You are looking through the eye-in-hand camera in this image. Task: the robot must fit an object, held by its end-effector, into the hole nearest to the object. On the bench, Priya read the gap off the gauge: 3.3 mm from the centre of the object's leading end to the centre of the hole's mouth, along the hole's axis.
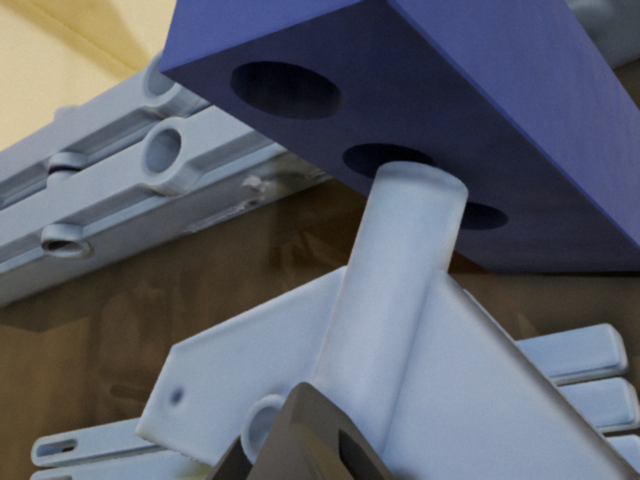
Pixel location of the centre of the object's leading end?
(422, 181)
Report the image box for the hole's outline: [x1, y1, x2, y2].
[341, 143, 439, 183]
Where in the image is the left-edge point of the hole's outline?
(341, 157)
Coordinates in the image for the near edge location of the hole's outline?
(392, 144)
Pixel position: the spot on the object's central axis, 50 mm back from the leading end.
(365, 379)
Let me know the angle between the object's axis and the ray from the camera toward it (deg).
68°
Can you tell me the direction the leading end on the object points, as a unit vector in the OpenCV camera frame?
[0.30, -0.92, 0.25]
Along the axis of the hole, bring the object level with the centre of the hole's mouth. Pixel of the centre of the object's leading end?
(424, 169)
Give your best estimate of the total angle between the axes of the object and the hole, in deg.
7°
